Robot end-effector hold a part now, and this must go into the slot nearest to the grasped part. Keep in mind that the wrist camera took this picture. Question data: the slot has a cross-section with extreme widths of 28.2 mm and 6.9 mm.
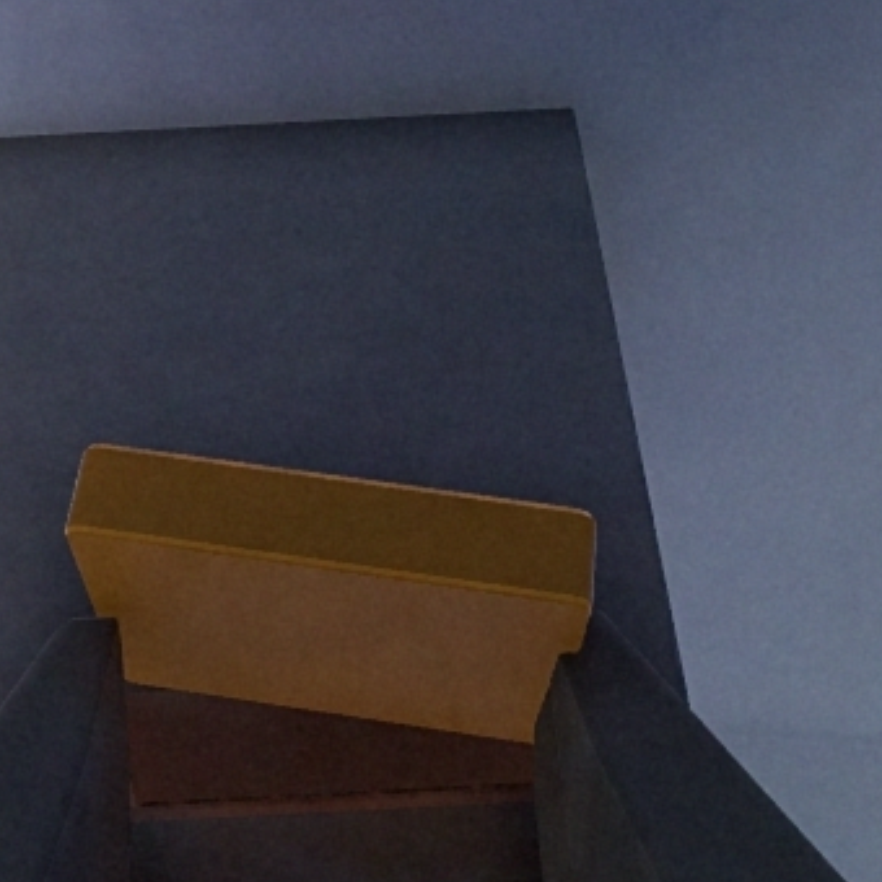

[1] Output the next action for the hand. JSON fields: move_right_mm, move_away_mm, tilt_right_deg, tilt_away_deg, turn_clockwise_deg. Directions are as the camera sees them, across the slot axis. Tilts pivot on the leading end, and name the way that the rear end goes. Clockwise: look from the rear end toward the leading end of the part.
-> {"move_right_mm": 0.0, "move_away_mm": -2.4, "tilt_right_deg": 0, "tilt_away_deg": 11, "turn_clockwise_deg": -11}
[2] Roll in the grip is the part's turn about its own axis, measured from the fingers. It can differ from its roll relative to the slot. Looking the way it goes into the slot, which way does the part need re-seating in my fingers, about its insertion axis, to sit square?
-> Counterclockwise
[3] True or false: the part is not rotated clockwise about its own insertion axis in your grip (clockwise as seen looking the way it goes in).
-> False
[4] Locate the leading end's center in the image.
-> [339, 674]
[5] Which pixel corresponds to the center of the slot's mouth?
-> [343, 737]
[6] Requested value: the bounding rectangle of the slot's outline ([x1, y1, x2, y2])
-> [107, 669, 585, 808]
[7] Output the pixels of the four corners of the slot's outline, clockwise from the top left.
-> [112, 693], [568, 669], [585, 783], [107, 808]
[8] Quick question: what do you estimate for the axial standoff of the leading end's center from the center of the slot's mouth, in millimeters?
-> 3.2 mm
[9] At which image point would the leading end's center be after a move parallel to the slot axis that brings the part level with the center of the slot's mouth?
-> [340, 699]
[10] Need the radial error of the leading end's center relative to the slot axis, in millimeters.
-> 2.4 mm
